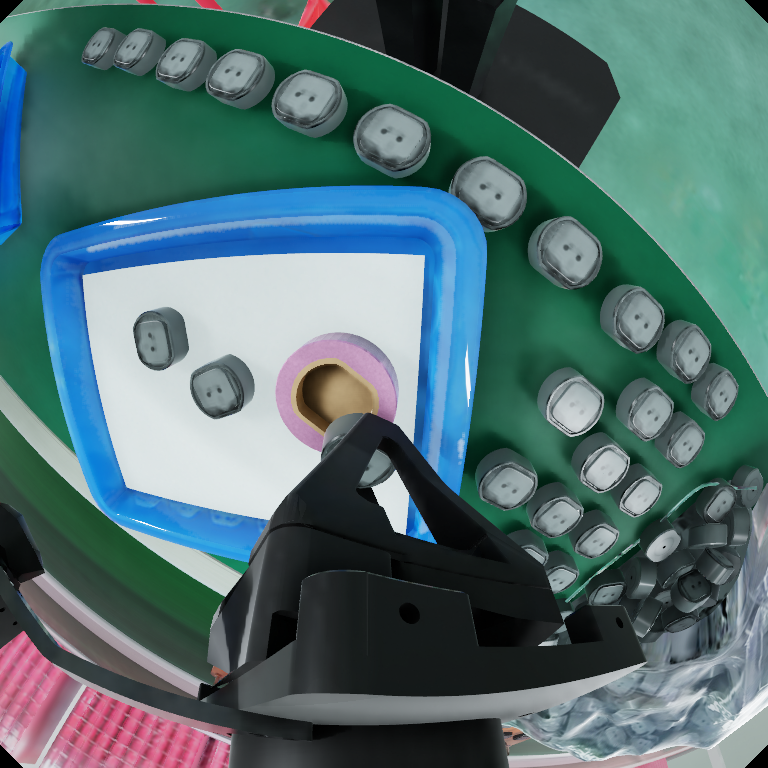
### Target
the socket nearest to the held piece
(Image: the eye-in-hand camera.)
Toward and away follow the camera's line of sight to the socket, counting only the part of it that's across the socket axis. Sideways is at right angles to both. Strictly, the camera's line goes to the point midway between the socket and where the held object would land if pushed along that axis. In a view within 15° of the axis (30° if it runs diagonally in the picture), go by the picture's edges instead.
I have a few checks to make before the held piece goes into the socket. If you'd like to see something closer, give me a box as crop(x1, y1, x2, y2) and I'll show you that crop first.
crop(250, 330, 490, 570)
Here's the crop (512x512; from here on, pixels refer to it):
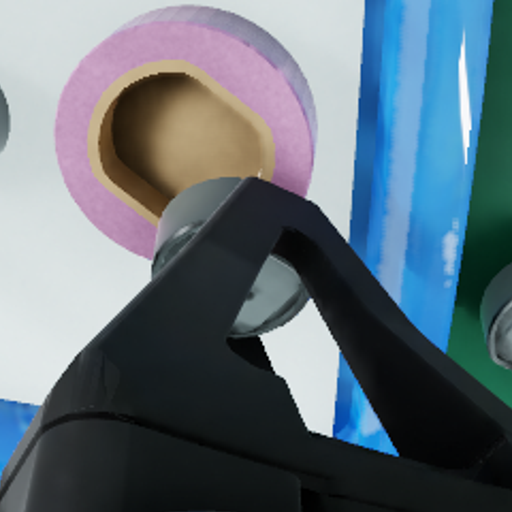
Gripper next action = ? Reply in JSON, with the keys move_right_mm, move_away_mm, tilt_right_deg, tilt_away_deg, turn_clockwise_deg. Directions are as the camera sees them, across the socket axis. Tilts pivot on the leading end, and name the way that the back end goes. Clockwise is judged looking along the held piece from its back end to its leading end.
{"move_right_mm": -15.2, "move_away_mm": -9.1, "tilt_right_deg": -10, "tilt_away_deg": -7, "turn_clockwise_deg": 0}
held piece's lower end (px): (234, 236)
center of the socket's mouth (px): (178, 153)
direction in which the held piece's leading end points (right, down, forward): [-0.03, -0.50, 0.86]
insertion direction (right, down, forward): [0.09, -0.34, 0.94]
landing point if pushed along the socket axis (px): (237, 225)
